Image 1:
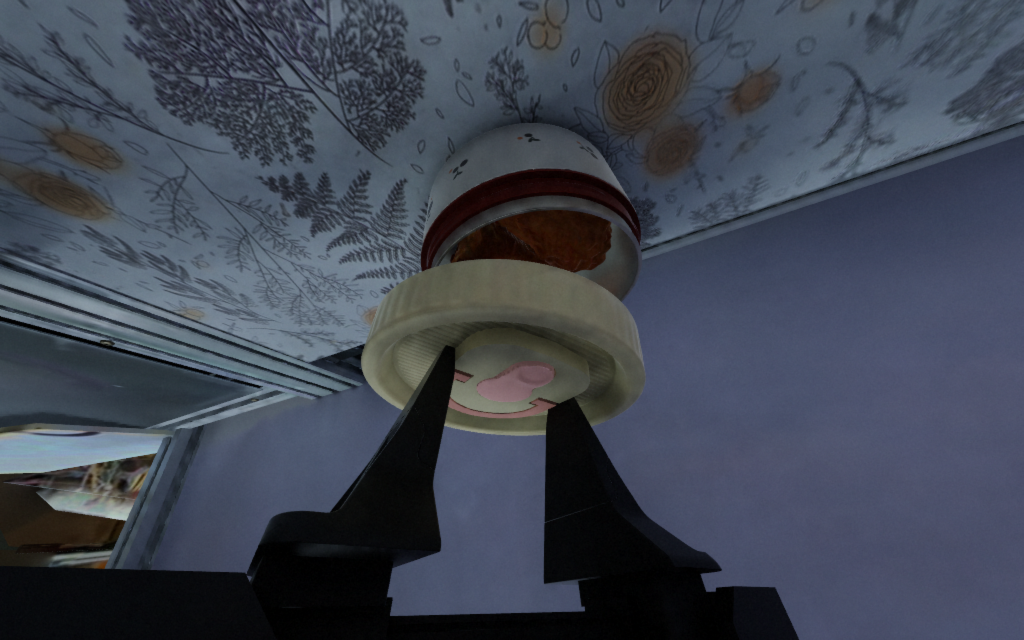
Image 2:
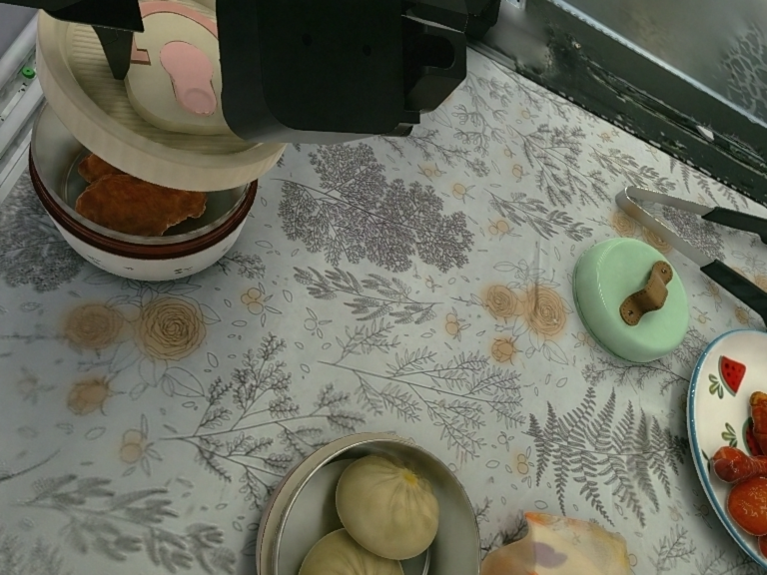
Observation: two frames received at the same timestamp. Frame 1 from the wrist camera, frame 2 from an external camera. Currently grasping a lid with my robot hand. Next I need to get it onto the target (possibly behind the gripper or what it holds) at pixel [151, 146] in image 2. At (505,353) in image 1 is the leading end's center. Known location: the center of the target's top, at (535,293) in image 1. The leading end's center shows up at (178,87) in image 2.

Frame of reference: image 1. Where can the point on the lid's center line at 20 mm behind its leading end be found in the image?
(502,393)

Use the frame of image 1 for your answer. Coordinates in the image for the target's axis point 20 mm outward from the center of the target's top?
(541,325)

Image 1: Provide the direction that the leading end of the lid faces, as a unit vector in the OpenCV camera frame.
[0.05, -0.80, 0.60]

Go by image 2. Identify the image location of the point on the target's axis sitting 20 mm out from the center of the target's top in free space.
(149,124)

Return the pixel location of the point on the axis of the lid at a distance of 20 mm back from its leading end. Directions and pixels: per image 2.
(186,59)

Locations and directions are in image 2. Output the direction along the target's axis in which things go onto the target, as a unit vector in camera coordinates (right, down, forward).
[-0.36, 0.32, 0.88]

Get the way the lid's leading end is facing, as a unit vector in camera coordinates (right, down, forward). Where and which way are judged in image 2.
[-0.52, 0.36, 0.78]

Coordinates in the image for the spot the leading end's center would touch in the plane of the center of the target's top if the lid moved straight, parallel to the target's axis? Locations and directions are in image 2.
(177,127)

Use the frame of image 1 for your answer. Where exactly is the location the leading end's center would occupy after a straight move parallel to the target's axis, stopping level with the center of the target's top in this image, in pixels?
(499,296)

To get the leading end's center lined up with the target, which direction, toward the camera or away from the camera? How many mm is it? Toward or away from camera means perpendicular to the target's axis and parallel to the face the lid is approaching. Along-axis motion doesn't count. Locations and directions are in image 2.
toward, 14 mm

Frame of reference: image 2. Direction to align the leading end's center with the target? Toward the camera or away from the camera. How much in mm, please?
toward, 14 mm

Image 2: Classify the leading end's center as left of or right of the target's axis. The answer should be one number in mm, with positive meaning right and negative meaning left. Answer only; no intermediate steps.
14

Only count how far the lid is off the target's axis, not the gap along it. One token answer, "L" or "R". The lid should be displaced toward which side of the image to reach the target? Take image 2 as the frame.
L

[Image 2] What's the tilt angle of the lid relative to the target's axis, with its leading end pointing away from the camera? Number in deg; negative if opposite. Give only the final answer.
-3

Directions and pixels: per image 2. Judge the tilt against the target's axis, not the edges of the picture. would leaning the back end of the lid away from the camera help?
no

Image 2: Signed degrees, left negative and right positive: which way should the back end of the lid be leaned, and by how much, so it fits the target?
-11°

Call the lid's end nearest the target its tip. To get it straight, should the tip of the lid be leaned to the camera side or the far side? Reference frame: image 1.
Lean it 6° to the camera side.

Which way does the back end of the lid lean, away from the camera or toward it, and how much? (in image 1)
Toward the camera, 6 degrees.
